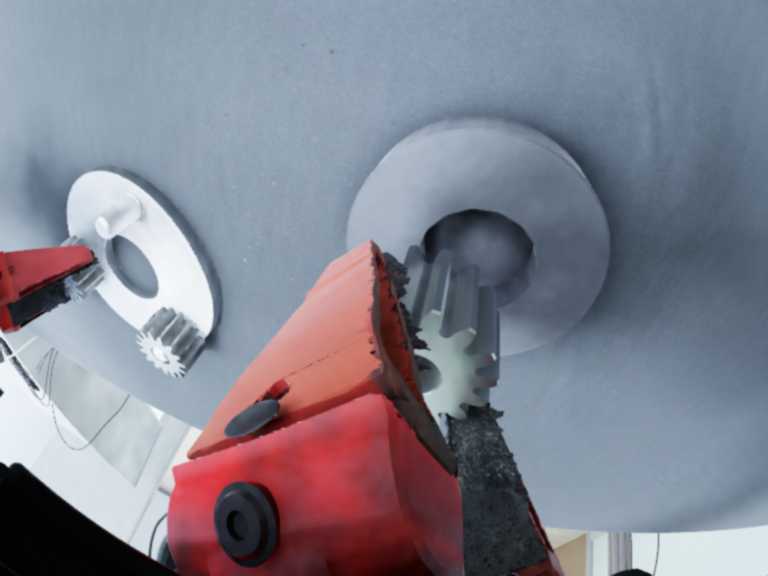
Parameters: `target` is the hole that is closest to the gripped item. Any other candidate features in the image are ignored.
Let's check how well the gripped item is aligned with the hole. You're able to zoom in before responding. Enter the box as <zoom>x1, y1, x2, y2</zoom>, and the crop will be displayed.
<zoom>280, 60, 650, 430</zoom>
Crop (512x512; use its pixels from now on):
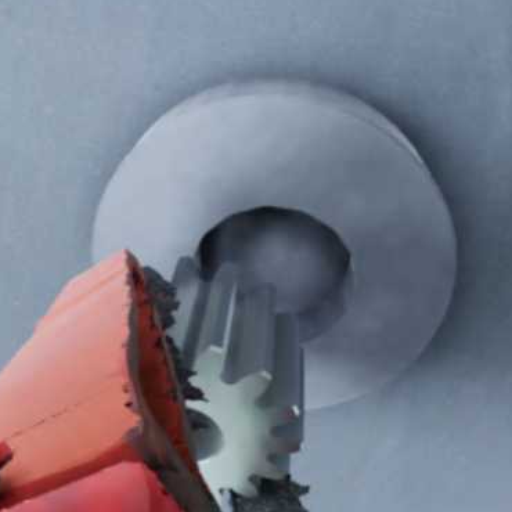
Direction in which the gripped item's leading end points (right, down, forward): [0.23, -0.58, 0.78]
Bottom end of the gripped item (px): (200, 345)
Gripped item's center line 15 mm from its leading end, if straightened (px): (187, 397)
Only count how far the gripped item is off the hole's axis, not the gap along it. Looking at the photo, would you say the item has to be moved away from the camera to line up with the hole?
Yes
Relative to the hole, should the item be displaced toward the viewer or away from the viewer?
Away from the viewer
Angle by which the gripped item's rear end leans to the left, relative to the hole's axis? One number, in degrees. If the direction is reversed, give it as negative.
-1
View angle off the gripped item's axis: 40°
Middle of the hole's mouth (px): (272, 282)
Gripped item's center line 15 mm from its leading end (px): (188, 395)
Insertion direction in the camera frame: [0.24, -0.60, 0.76]
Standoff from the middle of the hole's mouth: 33.7 mm
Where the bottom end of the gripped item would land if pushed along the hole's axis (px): (220, 260)
